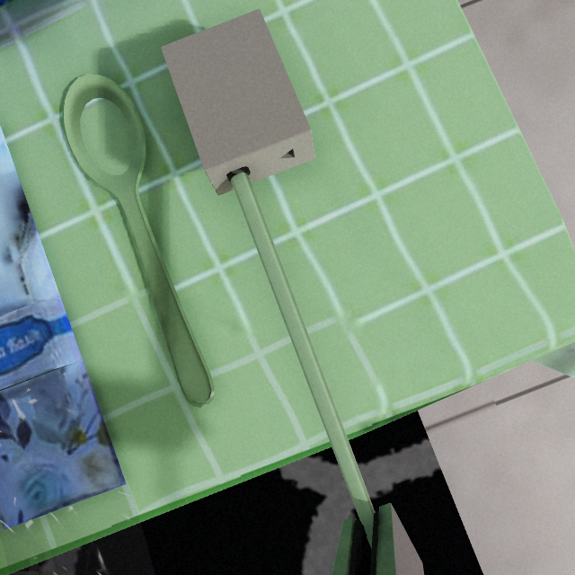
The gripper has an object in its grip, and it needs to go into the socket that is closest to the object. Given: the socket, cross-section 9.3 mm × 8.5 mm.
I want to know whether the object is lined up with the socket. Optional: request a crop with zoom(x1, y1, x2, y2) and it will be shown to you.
zoom(180, 140, 280, 240)
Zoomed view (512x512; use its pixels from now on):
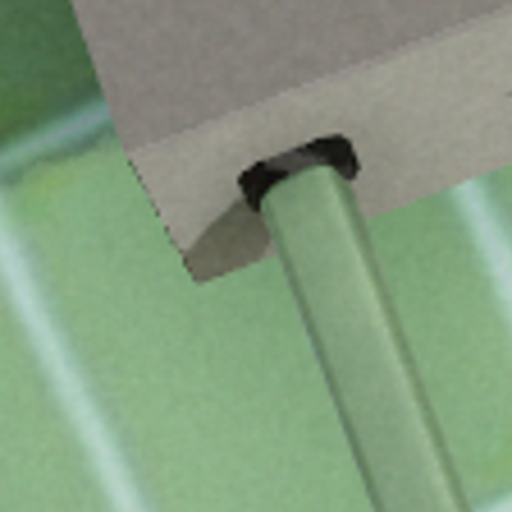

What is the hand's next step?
Swing the object's rear end 3.5° farther from the camera, pivoting on its leading end. Turn it 13.0° clockwise, as seen from its rear end. Then push it straight in.

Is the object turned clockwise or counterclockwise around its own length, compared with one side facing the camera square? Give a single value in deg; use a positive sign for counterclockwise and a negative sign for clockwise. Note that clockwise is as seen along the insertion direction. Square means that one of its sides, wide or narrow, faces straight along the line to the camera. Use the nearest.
+14.3
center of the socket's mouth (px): (299, 175)
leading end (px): (302, 187)
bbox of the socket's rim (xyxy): [238, 134, 359, 214]
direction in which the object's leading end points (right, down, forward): [-0.34, -0.88, 0.35]
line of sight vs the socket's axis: 61.5°
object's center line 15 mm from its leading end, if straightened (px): (364, 354)
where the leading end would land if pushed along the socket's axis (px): (297, 173)
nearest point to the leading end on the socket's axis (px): (304, 188)
